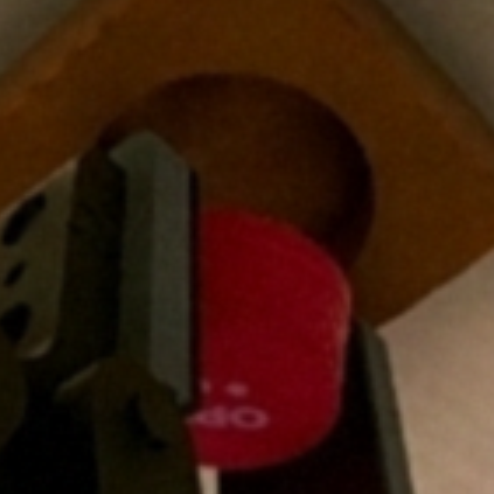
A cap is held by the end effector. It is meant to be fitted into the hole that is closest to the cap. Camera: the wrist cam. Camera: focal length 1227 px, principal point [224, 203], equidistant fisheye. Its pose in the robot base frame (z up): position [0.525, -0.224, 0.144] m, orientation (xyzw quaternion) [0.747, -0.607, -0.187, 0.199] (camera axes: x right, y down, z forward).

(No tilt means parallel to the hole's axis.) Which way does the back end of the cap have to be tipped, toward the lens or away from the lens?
Toward the lens

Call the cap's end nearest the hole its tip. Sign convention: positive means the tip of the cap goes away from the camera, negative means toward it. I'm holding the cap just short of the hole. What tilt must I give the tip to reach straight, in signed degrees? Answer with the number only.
15

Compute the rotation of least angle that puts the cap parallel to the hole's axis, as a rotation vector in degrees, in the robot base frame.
[2, 15, 0]

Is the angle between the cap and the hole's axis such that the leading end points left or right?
Right

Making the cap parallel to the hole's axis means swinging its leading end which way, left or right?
Left

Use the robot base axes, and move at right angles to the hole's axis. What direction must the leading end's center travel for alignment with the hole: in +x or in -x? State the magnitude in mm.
+x, 5.1 mm

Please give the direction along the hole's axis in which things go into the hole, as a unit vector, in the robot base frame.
[0.00, 0.00, -1.00]

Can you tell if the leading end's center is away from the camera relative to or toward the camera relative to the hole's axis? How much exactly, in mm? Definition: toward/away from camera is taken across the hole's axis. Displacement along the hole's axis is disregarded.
Away, 5.2 mm

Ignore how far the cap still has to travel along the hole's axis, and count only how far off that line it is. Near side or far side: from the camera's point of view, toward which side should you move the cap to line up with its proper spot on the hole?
Near side

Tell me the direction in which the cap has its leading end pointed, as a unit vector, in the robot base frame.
[0.26, -0.03, -0.96]
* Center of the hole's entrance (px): [228, 204]
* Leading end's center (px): [223, 296]
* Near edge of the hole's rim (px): [237, 72]
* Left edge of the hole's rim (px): [82, 195]
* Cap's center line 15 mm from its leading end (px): [206, 404]
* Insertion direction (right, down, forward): [0.04, -0.52, 0.85]
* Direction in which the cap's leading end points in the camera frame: [0.12, -0.72, 0.69]
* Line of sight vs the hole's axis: 32°
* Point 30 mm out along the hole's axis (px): [217, 364]
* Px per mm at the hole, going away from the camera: 7.2
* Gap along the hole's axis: 11.3 mm
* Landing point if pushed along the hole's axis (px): [226, 241]
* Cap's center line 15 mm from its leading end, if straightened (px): [217, 381]
